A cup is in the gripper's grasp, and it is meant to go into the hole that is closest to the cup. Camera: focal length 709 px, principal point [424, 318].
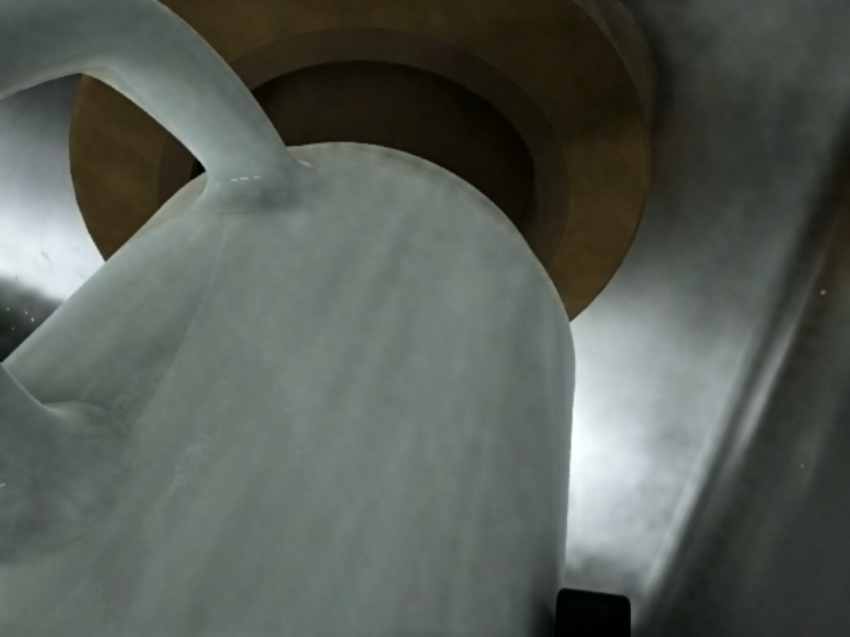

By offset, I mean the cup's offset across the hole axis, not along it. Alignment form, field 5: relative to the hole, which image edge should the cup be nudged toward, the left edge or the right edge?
Left edge
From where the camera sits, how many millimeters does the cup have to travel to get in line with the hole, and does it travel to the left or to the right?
1.3 mm, to the left
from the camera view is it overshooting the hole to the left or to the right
to the right
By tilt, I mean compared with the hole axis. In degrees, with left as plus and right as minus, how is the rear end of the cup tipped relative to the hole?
+15.3°
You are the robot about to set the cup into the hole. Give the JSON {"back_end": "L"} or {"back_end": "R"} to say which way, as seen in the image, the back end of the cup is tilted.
{"back_end": "L"}
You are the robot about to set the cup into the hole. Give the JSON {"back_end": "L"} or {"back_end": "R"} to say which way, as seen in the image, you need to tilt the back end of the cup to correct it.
{"back_end": "R"}
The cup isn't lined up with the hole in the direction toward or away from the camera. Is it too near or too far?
Too near
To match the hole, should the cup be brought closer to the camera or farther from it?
Farther
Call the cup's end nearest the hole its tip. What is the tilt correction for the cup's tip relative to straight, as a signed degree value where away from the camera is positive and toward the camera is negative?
-5.8°
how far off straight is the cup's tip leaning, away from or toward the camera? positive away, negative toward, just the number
+5.8°
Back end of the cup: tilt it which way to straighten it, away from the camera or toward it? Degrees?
Away from the camera, 5.8°
